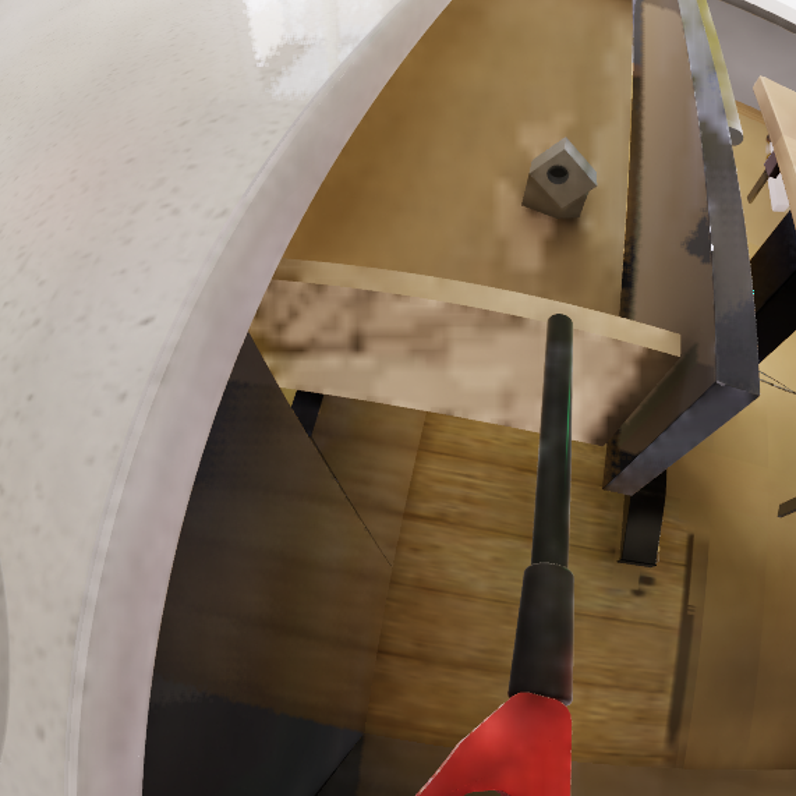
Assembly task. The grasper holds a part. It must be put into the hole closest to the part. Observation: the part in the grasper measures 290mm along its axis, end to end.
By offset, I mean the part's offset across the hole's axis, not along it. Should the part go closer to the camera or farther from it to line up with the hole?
Farther
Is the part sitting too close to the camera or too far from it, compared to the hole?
Too close
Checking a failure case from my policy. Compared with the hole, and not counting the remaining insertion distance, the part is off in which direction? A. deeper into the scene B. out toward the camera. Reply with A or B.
B
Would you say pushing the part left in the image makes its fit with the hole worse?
No
